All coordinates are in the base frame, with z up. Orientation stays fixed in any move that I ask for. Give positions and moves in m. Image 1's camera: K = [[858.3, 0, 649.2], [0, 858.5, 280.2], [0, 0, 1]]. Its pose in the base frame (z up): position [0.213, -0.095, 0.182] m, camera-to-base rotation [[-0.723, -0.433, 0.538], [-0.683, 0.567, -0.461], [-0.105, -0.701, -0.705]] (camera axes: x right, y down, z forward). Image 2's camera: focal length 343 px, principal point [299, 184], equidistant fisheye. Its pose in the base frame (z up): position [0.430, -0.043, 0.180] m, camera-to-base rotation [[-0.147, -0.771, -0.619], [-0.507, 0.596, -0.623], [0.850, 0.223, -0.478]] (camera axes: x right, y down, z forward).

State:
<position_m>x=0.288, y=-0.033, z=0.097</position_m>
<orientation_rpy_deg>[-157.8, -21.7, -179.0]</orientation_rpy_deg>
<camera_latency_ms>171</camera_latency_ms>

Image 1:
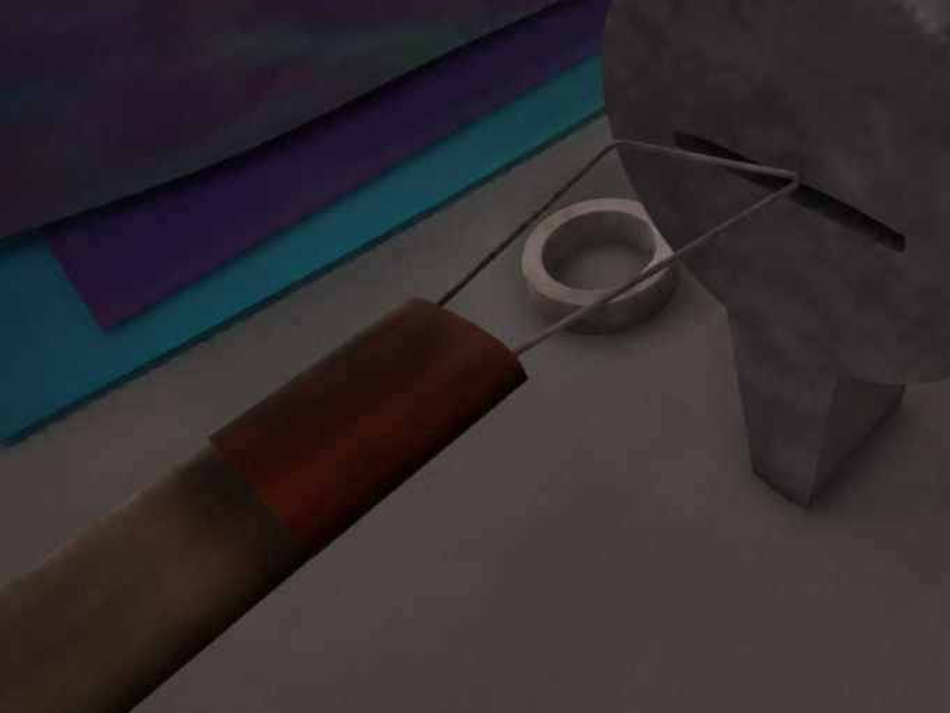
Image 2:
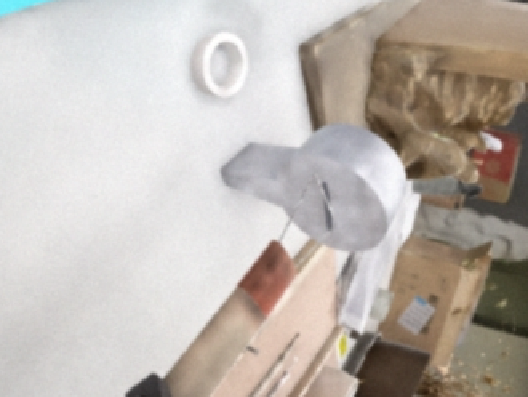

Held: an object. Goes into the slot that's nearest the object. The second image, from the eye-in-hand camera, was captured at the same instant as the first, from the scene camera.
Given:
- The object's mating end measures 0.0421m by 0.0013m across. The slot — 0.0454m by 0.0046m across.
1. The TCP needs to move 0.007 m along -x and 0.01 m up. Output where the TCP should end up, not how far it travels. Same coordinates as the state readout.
x=0.281, y=-0.033, z=0.107
